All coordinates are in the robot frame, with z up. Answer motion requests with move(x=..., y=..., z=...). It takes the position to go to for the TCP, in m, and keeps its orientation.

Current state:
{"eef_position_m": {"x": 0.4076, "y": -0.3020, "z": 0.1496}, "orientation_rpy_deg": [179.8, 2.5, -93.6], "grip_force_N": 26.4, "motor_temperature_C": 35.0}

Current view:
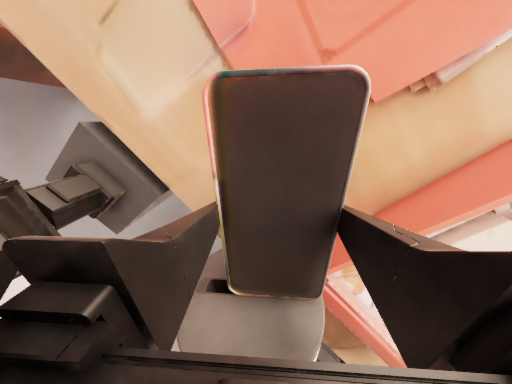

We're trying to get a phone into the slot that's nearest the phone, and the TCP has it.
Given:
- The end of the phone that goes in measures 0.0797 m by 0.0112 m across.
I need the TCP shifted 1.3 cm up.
move(x=0.4076, y=-0.3020, z=0.1626)
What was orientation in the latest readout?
[179.8, 2.5, -93.6]
